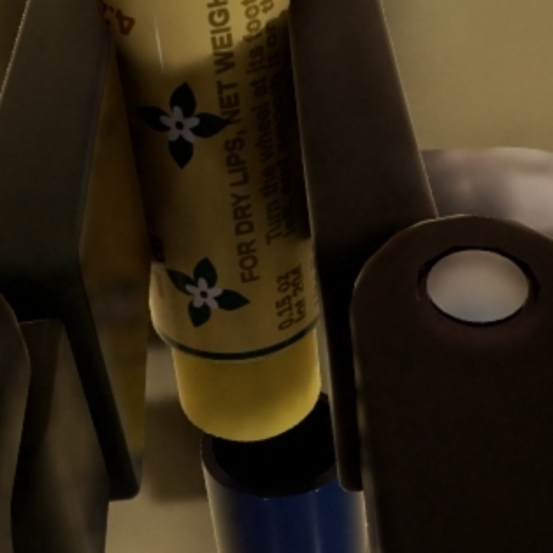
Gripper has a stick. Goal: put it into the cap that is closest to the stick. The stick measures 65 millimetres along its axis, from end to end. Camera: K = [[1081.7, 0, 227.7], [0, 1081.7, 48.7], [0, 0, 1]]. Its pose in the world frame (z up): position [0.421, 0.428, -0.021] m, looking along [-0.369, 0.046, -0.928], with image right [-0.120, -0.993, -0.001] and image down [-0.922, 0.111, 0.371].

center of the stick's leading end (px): (251, 398)
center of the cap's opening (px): (278, 437)
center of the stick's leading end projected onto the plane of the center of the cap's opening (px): (258, 452)
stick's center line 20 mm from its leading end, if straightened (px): (226, 218)
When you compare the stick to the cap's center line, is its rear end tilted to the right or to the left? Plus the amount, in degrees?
1° right
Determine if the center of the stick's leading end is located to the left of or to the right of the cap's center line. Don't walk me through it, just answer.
left
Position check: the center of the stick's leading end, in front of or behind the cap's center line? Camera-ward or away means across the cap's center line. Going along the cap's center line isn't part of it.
in front
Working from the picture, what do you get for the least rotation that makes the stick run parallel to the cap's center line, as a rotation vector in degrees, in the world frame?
[0, 4, 1]
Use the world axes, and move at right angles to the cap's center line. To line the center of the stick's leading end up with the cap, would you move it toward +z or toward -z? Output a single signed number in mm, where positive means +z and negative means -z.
-2
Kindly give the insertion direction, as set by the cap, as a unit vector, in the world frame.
[-1.00, 0.00, 0.00]
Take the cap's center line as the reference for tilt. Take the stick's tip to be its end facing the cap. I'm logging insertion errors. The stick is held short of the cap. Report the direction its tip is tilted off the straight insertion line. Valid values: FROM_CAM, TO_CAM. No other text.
FROM_CAM
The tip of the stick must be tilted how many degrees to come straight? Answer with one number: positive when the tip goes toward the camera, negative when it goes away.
+4°
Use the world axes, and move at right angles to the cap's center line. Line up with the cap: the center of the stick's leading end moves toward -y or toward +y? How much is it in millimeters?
2 mm -y
